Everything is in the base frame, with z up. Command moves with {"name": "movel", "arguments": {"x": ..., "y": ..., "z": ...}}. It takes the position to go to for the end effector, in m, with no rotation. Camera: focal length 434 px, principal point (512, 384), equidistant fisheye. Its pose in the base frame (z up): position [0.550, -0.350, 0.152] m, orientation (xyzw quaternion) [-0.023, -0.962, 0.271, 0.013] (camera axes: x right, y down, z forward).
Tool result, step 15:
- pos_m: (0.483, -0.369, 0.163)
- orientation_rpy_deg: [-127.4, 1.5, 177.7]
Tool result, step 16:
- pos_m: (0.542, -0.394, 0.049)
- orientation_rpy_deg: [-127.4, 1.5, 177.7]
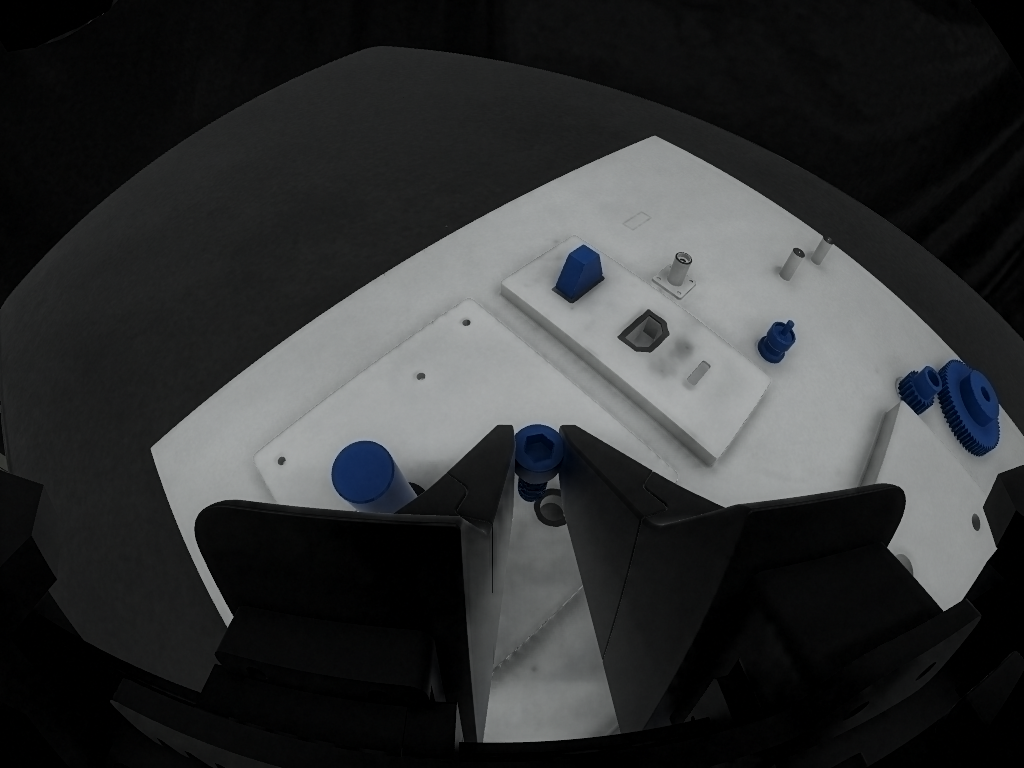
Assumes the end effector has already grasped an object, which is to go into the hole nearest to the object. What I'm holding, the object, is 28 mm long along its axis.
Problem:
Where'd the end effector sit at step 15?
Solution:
(0.483, -0.369, 0.163)

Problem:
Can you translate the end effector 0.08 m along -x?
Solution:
{"name": "movel", "arguments": {"x": 0.462, "y": -0.394, "z": 0.049}}

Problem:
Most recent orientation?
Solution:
[-127.4, 1.5, 177.7]
